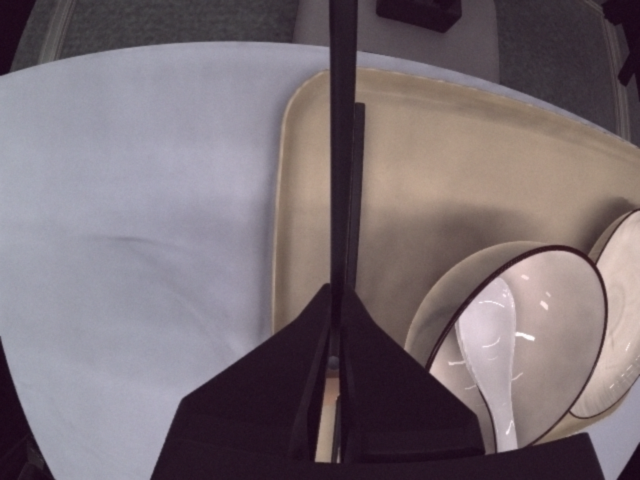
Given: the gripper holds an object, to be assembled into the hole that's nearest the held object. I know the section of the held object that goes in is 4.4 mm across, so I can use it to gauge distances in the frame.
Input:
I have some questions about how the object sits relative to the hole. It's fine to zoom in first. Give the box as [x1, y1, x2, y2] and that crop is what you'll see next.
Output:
[280, 300, 380, 400]
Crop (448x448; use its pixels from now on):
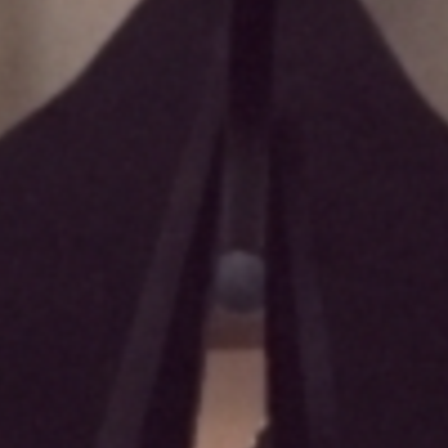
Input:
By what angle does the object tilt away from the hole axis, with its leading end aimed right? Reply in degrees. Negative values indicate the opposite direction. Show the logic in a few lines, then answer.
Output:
Leading end at [244, 237]
20 mm back along its center line: [249, 125]
If it were straight, that would be at [278, 125]
The difference has a component of 27.5 px left
At about 11.97 px/mm, that's 27.5 / 11.97 = 2.3 mm
Its back end leans asin(2.3 / 20) = 7° that way, so its leading end points right
So: 7
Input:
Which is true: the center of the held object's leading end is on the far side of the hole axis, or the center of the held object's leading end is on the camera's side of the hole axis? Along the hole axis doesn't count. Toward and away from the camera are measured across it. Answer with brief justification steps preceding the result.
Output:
Leading end at [244, 237], hole at [240, 282]
Gap along the axis ≈ 3.9 mm
Pushed straight in, it lands at [239, 255]
Its miss has a component of 25.2 px away from the camera
Scale that way ≈ 9.01 px/mm
Offset = 25.2 / 9.01 = 2.8 mm
So: Far side
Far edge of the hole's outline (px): [249, 253]
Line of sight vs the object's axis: 28°
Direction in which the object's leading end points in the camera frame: [0.02, 0.75, 0.66]
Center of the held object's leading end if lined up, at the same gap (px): [246, 264]
